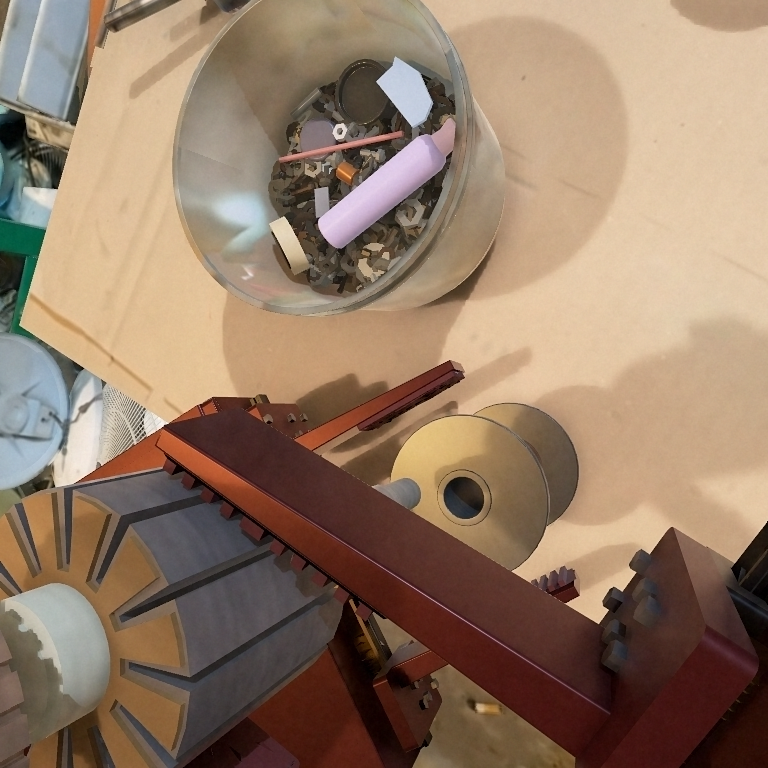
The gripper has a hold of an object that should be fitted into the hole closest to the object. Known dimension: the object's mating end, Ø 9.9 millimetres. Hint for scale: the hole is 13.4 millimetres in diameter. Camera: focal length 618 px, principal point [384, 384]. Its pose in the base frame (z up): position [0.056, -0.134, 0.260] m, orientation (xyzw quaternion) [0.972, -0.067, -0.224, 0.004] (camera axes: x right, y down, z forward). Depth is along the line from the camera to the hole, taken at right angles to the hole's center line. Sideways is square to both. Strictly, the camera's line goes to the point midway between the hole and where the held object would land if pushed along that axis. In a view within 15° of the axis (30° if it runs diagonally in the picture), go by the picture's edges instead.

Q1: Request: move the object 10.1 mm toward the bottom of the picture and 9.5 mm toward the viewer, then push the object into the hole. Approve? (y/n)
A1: Yes. It's already straight, so go ahead.

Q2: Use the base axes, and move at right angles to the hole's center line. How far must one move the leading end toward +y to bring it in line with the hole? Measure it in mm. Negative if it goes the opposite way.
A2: -5.4

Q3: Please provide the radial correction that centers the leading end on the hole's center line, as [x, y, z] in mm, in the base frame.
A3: [12.7, -5.4, 0.0]

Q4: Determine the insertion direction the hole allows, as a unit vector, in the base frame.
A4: [0.00, 0.00, -1.00]
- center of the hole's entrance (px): [463, 497]
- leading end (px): [407, 492]
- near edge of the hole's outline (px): [480, 488]
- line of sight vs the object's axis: 26.6°
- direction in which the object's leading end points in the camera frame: [0.44, -0.03, 0.90]
